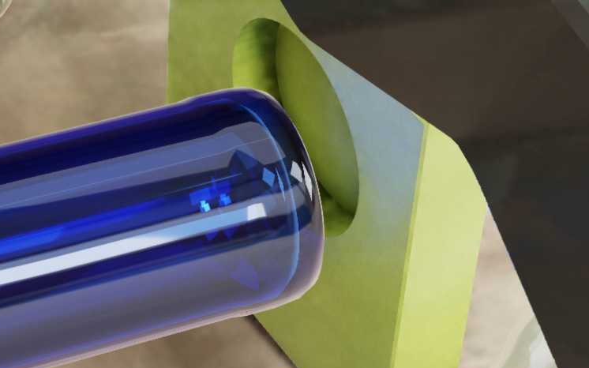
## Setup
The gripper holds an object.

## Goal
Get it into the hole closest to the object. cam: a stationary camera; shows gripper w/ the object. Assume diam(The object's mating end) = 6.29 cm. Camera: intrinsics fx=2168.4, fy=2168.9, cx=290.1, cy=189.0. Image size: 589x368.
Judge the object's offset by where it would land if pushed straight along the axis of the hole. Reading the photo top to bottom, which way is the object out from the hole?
Toward the bottom
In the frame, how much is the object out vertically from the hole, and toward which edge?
14.6 mm, toward the bottom edge
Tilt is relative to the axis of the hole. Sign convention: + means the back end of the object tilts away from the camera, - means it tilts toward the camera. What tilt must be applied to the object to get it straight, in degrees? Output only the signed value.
-5
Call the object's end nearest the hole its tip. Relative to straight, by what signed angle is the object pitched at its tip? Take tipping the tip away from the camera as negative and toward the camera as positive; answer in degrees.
+5°
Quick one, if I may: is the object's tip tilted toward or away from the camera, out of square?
Toward
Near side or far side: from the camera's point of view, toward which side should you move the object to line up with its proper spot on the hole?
Near side
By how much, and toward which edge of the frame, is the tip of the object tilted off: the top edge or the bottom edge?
7° toward the bottom edge
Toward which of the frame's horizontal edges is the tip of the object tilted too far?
Toward the bottom edge
